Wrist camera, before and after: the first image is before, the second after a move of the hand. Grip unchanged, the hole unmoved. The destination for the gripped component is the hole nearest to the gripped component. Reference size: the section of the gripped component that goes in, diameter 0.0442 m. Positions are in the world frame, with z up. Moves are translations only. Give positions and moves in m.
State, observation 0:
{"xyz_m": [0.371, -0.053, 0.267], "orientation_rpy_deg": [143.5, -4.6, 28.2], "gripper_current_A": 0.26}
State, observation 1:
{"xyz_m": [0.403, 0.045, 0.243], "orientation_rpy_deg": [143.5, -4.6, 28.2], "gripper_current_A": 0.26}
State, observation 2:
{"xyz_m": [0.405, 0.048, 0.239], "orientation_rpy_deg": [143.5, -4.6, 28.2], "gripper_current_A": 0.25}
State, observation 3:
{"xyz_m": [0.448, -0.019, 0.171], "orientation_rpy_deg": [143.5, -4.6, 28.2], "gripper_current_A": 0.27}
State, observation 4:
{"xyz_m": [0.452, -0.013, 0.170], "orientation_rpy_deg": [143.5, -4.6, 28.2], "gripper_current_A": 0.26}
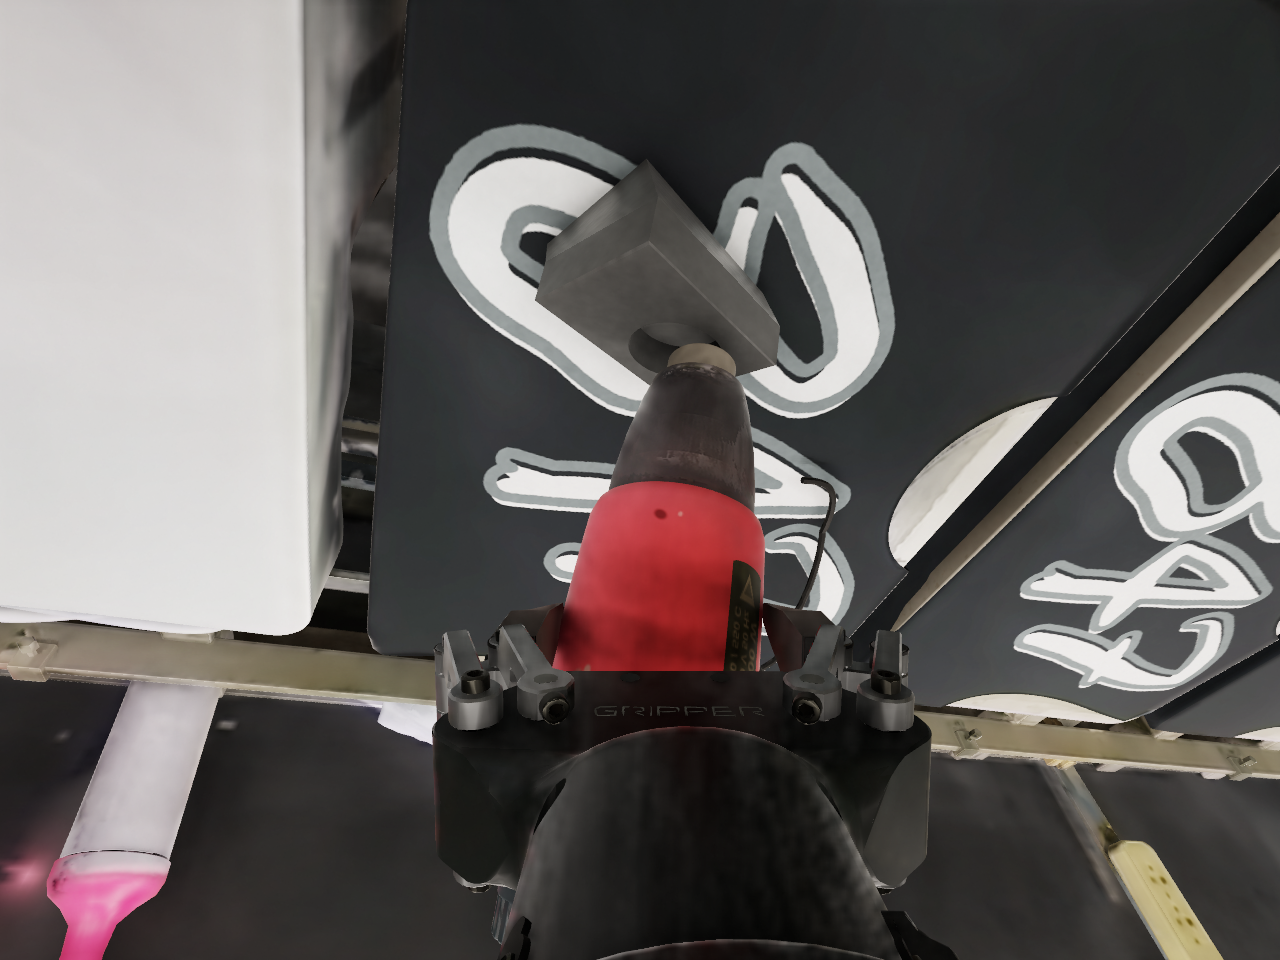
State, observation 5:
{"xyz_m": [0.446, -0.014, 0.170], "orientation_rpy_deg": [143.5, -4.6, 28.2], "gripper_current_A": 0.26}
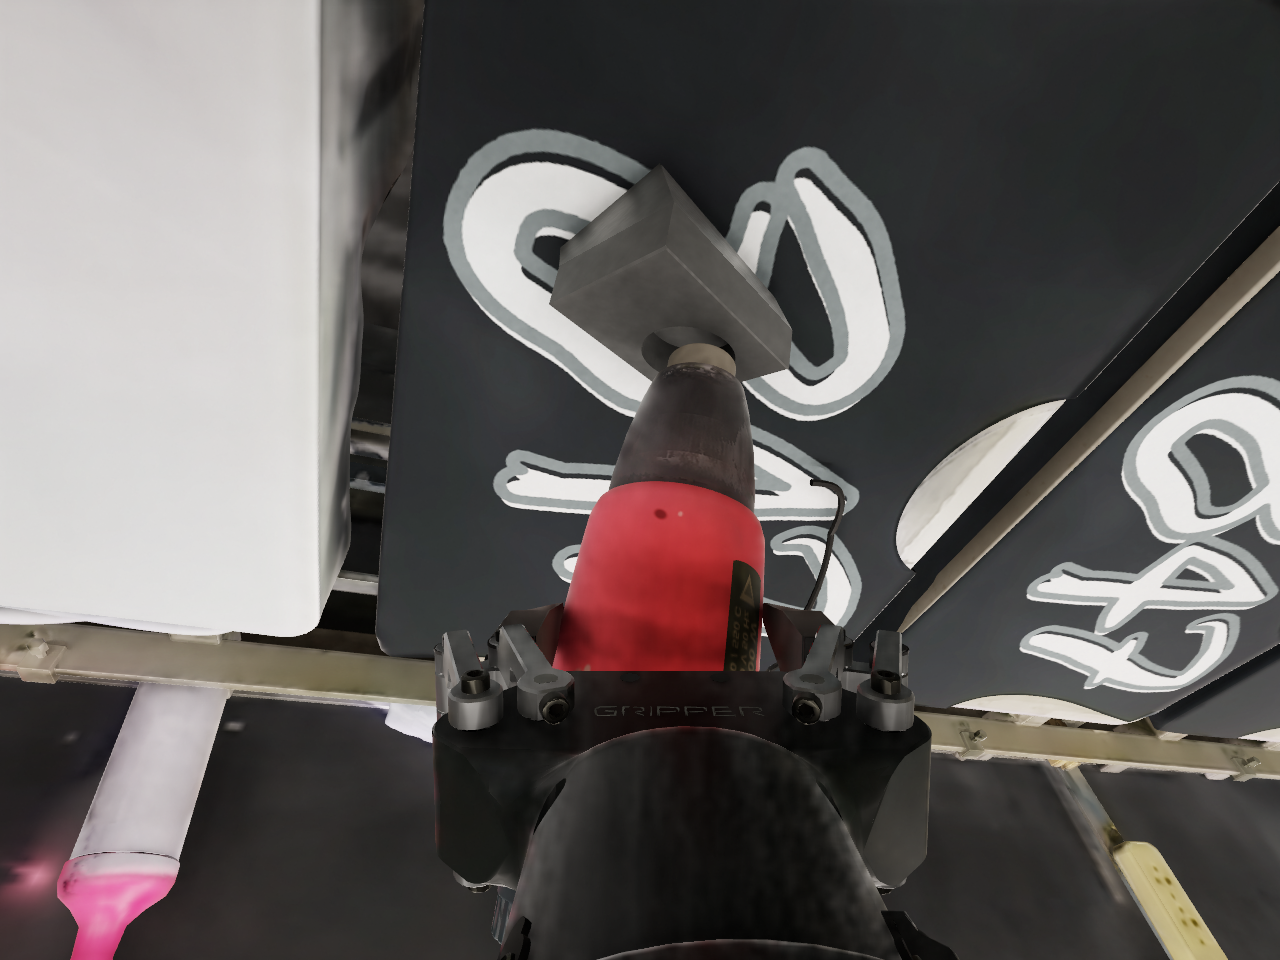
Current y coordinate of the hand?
-0.014 m
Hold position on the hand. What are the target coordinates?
[0.446, -0.014, 0.170]
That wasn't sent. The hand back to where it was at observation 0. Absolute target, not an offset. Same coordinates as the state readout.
[0.371, -0.053, 0.267]
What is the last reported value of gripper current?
0.26 A
